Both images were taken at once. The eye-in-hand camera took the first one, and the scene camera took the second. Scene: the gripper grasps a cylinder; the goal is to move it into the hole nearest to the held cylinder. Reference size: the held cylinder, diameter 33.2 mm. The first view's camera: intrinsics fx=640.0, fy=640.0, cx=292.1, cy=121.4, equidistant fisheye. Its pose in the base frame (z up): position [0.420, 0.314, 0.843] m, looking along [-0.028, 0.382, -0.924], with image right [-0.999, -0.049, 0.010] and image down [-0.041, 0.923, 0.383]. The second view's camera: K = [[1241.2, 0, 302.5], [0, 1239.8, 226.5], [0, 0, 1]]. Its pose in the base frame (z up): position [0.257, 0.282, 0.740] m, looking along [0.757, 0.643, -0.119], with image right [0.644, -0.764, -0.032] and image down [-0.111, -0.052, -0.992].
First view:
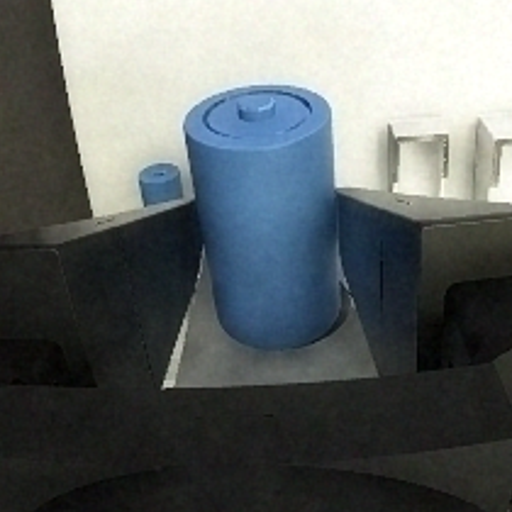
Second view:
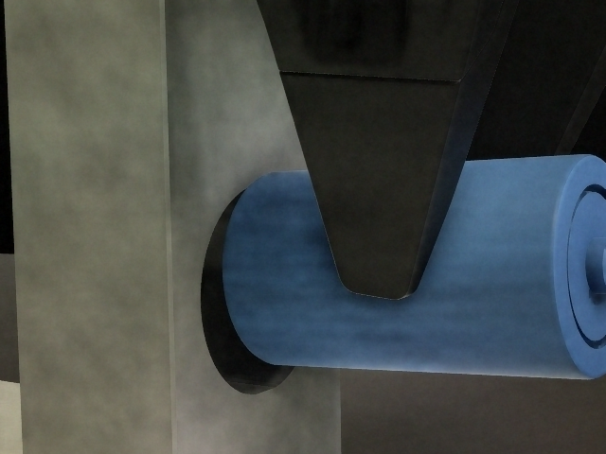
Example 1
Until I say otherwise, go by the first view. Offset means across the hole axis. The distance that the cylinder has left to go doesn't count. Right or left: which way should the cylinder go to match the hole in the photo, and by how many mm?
Right, 1.7 mm

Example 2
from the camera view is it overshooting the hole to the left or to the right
to the left

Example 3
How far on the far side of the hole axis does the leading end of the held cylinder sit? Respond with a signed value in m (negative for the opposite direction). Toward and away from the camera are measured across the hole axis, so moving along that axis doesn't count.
-0.0034

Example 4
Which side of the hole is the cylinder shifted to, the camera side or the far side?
The camera side, 3.4 mm.

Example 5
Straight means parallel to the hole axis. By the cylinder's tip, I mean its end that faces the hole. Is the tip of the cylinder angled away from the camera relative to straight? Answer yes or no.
yes

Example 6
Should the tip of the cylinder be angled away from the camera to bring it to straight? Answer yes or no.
no

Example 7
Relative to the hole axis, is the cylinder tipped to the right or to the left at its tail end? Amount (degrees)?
right, 1°

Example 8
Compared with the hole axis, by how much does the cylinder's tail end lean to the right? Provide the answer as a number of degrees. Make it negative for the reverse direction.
1
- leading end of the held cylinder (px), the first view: (278, 307)
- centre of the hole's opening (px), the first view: (284, 304)
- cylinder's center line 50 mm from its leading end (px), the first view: (260, 144)
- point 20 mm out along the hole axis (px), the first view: (276, 244)
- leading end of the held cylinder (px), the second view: (276, 268)
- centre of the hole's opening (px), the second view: (263, 289)
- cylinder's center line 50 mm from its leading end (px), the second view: (546, 267)
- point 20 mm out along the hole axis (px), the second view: (363, 296)
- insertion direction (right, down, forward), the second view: [-0.85, -0.04, 0.53]
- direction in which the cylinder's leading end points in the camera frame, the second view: [-0.83, 0.02, 0.55]
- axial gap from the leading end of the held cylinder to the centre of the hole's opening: 0.0019 m
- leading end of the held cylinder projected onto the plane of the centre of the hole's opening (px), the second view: (267, 267)
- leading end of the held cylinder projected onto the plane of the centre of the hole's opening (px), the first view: (279, 313)
